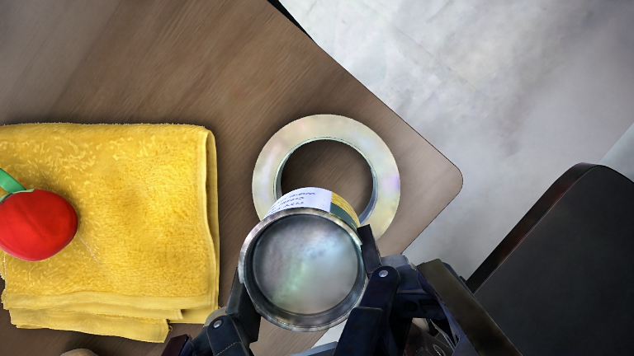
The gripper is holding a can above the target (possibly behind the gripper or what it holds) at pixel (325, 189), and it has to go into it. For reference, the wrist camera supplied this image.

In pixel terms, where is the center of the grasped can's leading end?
[311, 235]
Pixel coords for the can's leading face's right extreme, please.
[361, 236]
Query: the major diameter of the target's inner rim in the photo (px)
101 px
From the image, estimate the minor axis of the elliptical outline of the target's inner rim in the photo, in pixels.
97 px
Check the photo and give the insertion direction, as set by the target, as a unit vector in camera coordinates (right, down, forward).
[0.05, -0.16, 0.98]
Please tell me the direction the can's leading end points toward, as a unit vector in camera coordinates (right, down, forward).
[0.06, -0.18, 0.98]
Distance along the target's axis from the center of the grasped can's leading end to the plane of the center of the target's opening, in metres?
Can't tell exactly from nearly end-on: roughly 0.0370 to 0.0670 m. A side view would settle it.
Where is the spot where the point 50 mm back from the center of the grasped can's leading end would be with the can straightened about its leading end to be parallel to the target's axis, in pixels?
[305, 265]
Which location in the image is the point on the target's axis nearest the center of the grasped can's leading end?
[322, 204]
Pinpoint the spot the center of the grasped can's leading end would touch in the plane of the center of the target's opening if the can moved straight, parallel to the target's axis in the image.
[316, 215]
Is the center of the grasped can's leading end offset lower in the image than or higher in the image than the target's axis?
Lower
